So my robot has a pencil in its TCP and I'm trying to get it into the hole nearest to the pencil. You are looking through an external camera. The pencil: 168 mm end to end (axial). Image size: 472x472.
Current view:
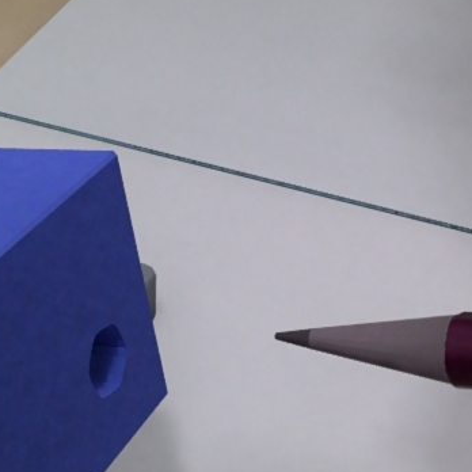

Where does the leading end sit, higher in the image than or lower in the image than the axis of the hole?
higher
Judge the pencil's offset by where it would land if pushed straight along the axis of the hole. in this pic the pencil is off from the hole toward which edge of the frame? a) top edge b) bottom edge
a
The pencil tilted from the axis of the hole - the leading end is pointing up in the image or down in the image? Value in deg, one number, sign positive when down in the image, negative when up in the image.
0
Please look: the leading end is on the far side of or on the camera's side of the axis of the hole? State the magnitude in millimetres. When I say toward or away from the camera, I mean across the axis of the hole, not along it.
camera's side, 8.2 mm
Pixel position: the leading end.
[276, 336]
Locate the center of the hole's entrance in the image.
[107, 360]
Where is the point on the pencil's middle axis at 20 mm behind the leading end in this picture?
[445, 348]
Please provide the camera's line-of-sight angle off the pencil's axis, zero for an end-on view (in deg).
66°
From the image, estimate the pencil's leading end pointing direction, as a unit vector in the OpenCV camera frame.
[-0.91, -0.05, 0.41]
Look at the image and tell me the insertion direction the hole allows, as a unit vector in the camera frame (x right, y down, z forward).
[-0.91, -0.06, 0.40]
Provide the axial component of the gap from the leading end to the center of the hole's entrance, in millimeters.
26.2 mm
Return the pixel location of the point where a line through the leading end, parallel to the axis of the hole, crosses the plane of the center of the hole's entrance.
[77, 319]
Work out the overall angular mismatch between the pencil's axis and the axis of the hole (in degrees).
1°
